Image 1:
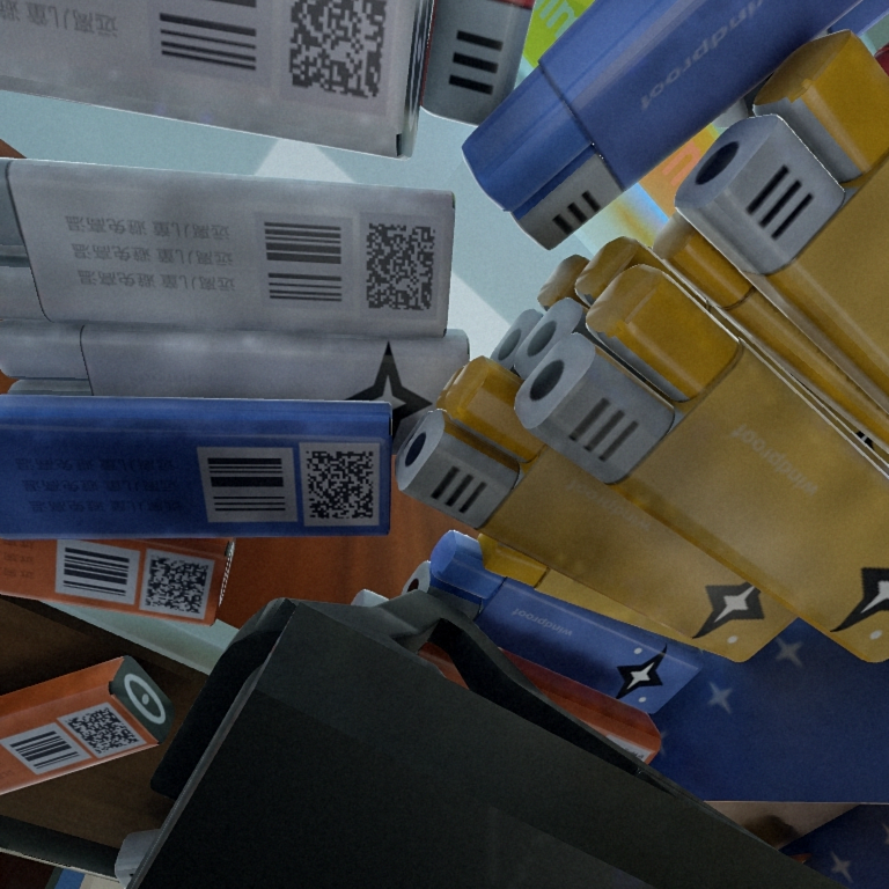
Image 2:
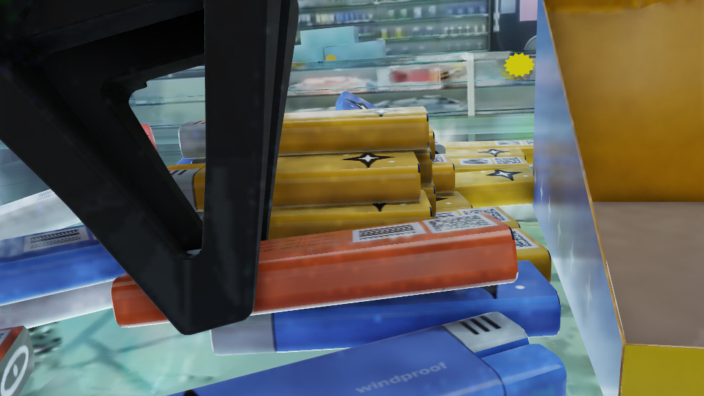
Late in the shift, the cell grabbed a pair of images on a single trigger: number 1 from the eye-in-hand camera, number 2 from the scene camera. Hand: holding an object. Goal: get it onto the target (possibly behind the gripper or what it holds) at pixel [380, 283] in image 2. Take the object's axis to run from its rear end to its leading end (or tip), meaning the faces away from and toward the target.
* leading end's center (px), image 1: (487, 686)
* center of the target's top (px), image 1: (565, 645)
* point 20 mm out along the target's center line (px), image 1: (593, 717)
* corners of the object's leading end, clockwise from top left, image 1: (362, 583), (642, 707), (591, 772), (313, 663)
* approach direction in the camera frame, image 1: [-0.10, -0.45, 0.89]
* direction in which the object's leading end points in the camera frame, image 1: [-0.12, -0.29, 0.95]
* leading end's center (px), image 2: (319, 294)
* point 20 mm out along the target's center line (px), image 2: (377, 207)
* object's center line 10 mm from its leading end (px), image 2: (313, 250)
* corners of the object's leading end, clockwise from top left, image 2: (114, 336), (155, 301), (489, 259), (519, 285)
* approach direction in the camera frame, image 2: [0.06, 0.96, 0.26]
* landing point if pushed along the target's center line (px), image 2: (321, 316)
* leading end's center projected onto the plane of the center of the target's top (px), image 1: (484, 669)

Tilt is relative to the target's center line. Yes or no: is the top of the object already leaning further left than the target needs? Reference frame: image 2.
yes

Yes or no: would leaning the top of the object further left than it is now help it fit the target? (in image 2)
no

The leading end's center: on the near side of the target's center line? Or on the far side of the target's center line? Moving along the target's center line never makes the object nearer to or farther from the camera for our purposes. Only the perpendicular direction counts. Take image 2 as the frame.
near side

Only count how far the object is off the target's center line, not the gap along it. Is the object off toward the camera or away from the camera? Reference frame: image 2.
toward the camera

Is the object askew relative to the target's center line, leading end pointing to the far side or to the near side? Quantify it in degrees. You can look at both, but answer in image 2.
near side, 9 deg

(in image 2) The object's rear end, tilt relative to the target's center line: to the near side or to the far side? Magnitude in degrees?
far side, 9 deg
